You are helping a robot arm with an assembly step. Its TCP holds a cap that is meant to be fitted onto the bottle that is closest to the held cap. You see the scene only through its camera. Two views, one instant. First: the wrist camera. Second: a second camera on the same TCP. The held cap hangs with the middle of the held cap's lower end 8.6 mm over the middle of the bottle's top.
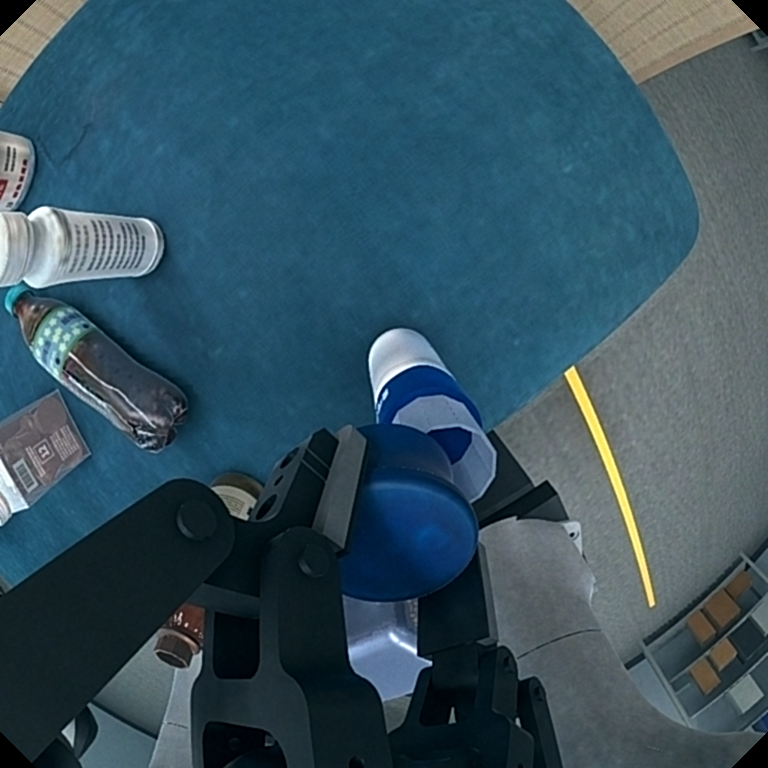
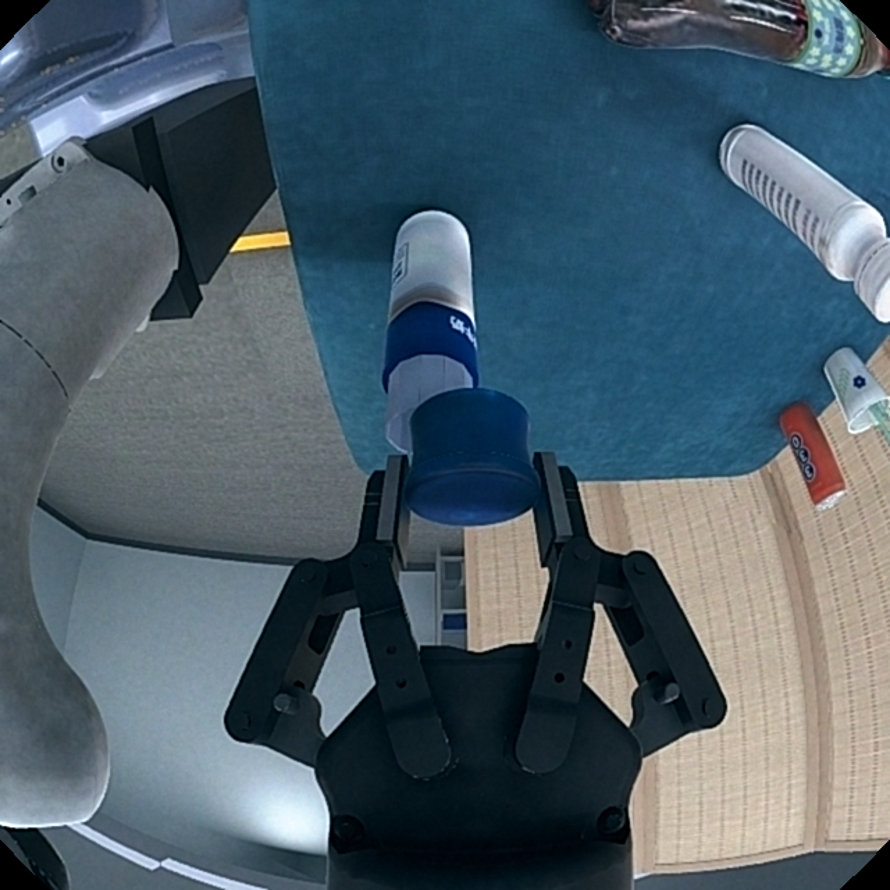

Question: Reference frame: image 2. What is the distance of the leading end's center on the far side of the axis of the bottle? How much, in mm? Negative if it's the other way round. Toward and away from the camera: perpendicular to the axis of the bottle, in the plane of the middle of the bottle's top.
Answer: -16.5

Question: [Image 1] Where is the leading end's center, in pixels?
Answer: [384, 484]

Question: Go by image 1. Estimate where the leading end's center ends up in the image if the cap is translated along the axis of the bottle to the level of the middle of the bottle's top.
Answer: [382, 471]

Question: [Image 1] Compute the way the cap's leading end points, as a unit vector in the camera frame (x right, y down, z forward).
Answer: [-0.05, -0.33, 0.94]

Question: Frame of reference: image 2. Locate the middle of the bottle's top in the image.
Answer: [430, 433]

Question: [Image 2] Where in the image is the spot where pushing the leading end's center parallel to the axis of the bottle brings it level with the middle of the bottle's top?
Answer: [468, 409]

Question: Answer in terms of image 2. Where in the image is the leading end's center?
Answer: [469, 426]

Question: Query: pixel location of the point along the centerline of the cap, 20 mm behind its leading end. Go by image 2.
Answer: [471, 471]

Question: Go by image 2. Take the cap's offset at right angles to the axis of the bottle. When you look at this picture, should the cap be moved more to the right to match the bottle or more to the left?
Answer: left

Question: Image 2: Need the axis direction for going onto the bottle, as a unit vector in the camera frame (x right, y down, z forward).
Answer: [-0.01, -0.84, 0.54]

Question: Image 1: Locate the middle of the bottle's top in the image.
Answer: [445, 471]

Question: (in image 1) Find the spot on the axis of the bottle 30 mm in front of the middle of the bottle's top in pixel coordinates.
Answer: [466, 524]

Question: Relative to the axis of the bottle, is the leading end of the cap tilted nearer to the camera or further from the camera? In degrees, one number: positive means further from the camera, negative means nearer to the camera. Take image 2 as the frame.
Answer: 1

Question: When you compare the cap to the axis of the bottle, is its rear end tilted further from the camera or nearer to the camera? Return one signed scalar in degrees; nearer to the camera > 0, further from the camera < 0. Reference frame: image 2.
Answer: 1

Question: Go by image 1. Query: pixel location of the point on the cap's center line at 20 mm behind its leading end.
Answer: [387, 523]

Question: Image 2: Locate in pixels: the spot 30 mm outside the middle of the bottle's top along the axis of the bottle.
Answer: [429, 496]
